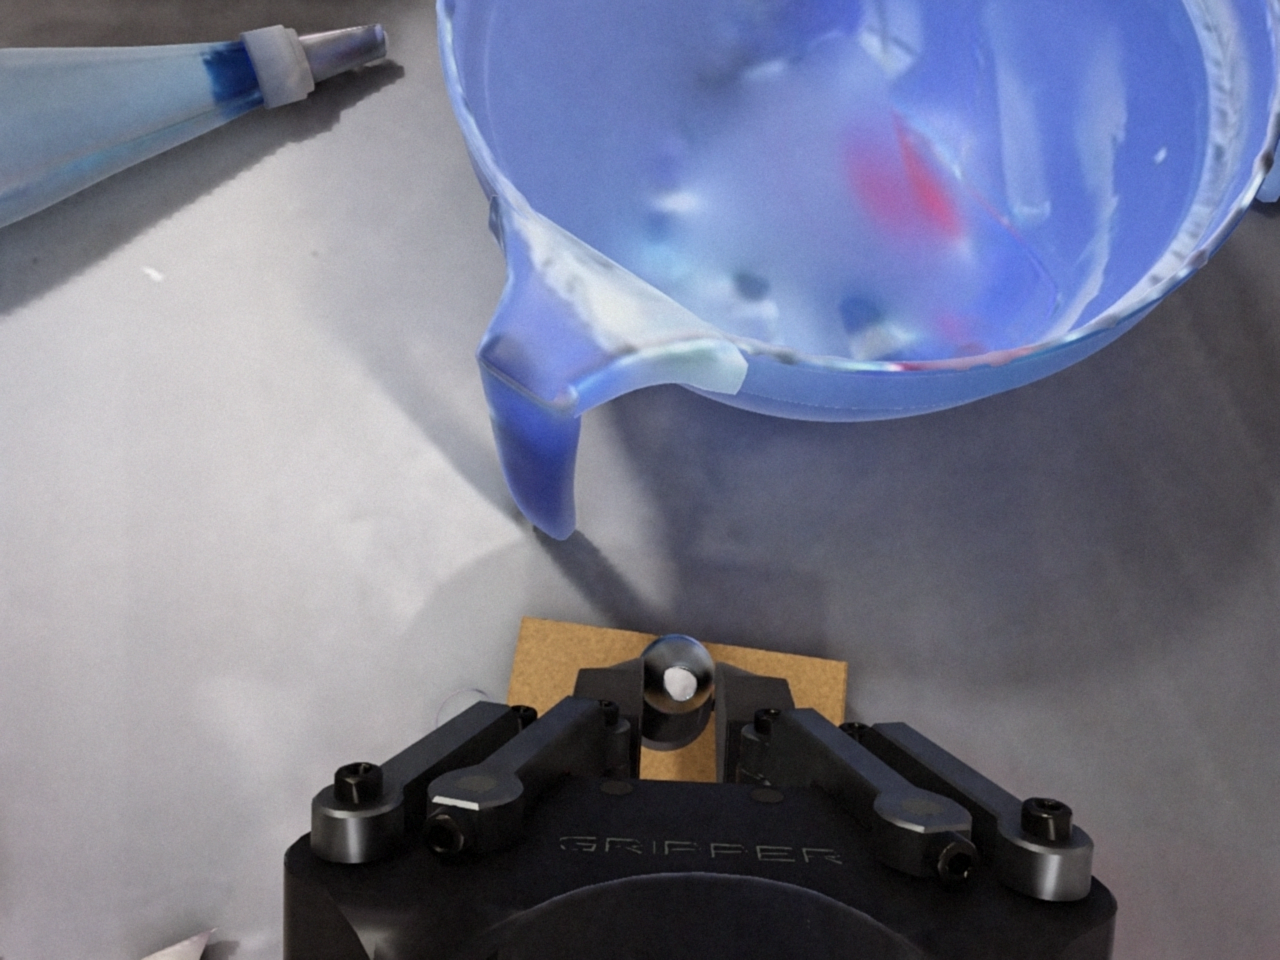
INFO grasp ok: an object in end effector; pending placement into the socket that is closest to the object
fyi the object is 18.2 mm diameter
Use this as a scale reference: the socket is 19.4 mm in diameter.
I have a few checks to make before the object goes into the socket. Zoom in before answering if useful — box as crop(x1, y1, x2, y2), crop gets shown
crop(560, 580, 780, 800)
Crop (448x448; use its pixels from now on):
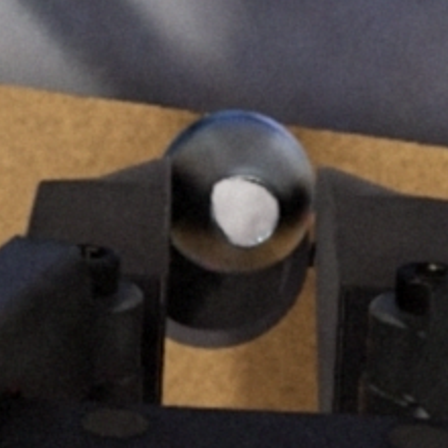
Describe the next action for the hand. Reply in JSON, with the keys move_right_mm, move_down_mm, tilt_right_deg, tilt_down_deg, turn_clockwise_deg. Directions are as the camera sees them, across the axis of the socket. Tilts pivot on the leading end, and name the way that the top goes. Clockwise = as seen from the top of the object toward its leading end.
{"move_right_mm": -2.2, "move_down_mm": 3.9, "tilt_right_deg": 0, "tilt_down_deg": -13, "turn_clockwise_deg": 0}
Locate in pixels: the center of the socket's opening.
(211, 247)
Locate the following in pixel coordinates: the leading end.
(234, 191)
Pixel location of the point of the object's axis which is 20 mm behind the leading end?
(241, 204)
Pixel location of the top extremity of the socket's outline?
(210, 166)
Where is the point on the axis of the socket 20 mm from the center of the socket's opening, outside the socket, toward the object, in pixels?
(216, 222)
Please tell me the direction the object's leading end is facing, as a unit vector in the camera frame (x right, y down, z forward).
[0.00, 0.13, 0.99]
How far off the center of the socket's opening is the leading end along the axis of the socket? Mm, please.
Hard to tell when looking along the axis: roughly 8 to 34 mm. A side view would help.
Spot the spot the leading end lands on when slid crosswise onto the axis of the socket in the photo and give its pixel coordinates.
(215, 226)
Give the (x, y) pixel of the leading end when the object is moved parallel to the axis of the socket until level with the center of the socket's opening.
(229, 214)
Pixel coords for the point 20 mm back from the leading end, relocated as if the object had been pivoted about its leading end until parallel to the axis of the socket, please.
(242, 159)
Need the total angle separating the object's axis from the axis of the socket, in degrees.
13.0°
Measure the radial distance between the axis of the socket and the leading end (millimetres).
4 mm
